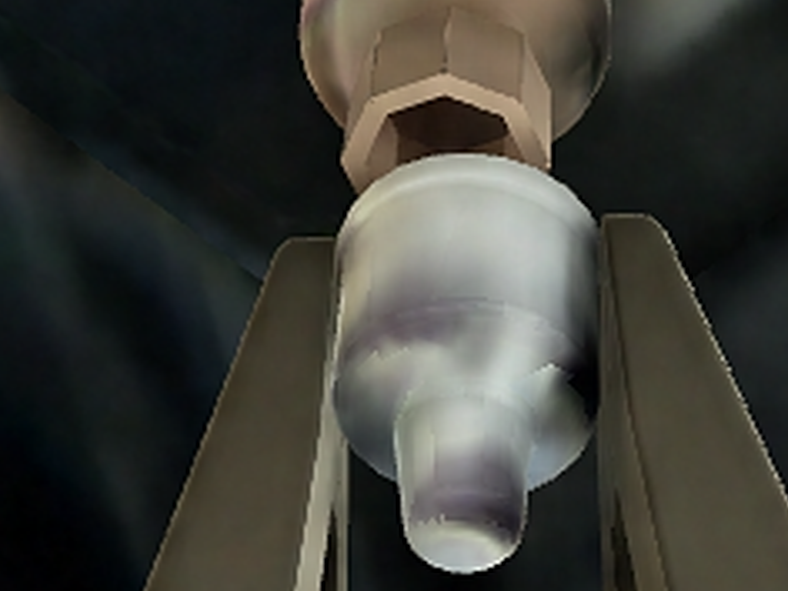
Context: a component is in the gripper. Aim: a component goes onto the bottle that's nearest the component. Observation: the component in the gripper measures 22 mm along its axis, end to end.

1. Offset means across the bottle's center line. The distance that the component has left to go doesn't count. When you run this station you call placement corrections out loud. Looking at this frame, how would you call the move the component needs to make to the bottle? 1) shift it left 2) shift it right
1
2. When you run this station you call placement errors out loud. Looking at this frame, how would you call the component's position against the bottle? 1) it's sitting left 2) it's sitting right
2
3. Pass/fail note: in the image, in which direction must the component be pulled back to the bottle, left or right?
Left
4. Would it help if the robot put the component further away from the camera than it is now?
No
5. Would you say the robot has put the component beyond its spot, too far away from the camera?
Yes
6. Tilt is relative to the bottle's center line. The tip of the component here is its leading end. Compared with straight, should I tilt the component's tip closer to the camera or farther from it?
Farther from the camera.
